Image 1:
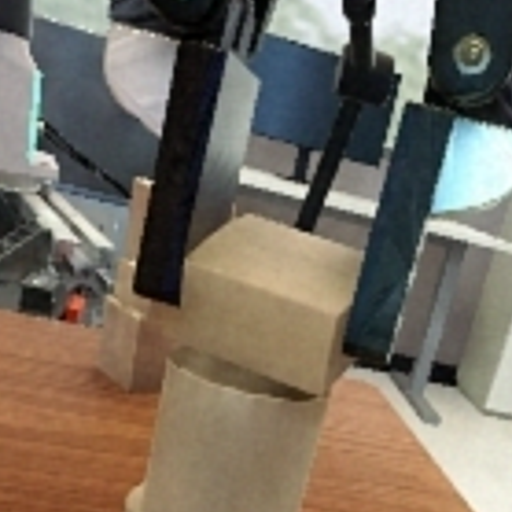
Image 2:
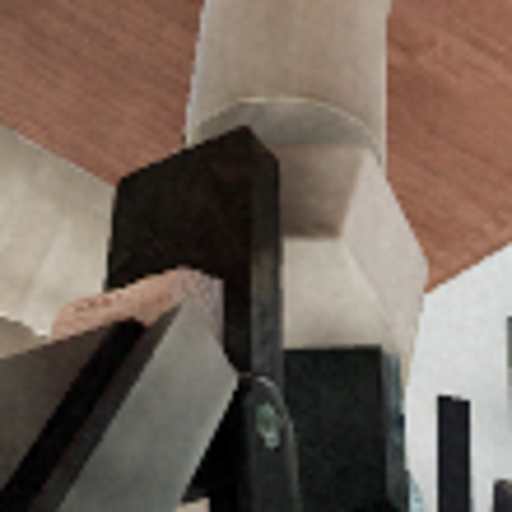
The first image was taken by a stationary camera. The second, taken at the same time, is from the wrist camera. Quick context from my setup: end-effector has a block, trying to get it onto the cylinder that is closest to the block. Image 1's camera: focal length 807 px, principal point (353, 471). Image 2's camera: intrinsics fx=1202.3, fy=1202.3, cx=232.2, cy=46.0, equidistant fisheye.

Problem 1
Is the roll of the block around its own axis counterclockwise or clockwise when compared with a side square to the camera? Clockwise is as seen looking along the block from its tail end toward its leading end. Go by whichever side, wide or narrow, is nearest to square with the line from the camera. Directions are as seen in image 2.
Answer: counterclockwise

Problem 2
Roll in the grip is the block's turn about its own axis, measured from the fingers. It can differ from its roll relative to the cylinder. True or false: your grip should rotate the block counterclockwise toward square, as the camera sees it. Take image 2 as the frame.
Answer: True

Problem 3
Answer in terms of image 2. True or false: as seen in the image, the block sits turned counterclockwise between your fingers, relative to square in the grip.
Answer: False

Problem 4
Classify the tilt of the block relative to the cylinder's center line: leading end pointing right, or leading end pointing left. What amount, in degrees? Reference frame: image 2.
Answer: 12 degrees right

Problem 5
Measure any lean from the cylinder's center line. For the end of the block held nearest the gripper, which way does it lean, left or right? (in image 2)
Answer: left

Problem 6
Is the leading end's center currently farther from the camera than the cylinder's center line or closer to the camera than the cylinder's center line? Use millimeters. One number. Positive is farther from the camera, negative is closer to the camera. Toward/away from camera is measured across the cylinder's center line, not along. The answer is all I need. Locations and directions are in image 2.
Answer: +1

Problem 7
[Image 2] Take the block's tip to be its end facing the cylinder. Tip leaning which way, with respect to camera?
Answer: Toward the camera.

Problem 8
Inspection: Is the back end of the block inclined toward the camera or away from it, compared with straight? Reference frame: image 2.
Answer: The back end is inclined 7° away from the camera.

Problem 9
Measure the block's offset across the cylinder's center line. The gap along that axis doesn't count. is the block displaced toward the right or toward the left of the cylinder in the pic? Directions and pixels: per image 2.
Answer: toward the right

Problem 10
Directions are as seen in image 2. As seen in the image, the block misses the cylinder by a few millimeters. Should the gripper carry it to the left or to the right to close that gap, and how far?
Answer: To the left, 3 mm
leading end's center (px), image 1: (275, 336)
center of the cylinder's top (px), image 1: (252, 369)
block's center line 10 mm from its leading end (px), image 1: (284, 283)
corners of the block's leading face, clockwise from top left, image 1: (155, 336), (238, 285), (381, 336), (320, 399)
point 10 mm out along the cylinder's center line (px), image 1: (264, 314)
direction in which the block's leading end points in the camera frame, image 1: [-0.21, 0.80, 0.56]
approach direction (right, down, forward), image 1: [-0.25, 0.91, 0.34]
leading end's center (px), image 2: (304, 208)
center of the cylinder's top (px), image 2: (283, 169)
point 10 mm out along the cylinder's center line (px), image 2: (278, 226)
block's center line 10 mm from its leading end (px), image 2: (284, 269)
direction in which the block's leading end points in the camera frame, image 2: [0.29, -0.75, 0.60]
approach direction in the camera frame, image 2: [0.08, -0.69, 0.72]
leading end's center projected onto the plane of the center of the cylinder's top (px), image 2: (306, 173)
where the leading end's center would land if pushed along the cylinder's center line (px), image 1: (268, 370)
